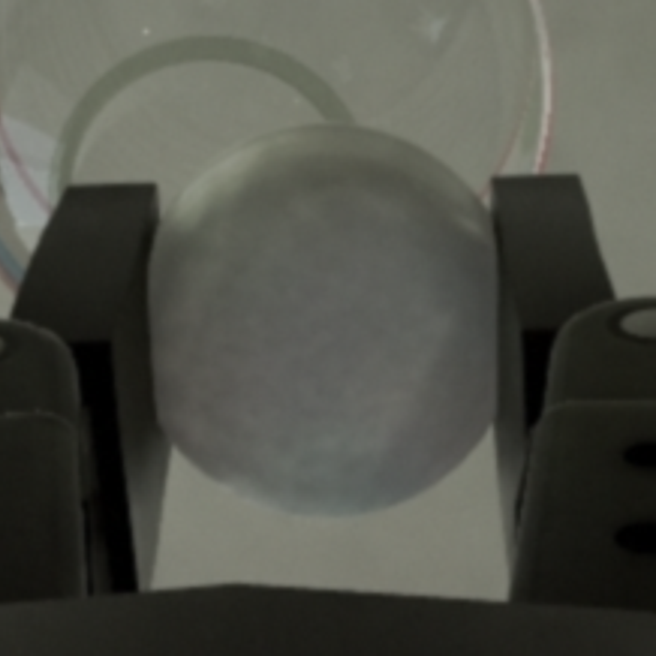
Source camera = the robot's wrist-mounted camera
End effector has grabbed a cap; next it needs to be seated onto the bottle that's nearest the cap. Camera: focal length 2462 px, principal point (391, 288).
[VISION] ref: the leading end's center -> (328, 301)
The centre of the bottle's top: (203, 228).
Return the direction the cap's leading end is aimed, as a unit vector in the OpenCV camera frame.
[0.00, -0.28, 0.96]
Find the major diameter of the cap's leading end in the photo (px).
371 px
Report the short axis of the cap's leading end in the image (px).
353 px
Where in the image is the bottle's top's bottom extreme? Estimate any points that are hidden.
(206, 361)
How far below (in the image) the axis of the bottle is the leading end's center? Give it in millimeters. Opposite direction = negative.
+3
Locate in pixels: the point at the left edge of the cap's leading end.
(142, 301)
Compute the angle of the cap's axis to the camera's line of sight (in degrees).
16°
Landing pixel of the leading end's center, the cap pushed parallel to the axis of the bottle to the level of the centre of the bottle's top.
(330, 262)
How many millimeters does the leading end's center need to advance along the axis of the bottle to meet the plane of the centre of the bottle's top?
Hard to tell when looking along the axis: about 3 to 24 mm. A side view would settle it.
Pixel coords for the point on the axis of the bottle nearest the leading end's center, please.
(192, 264)
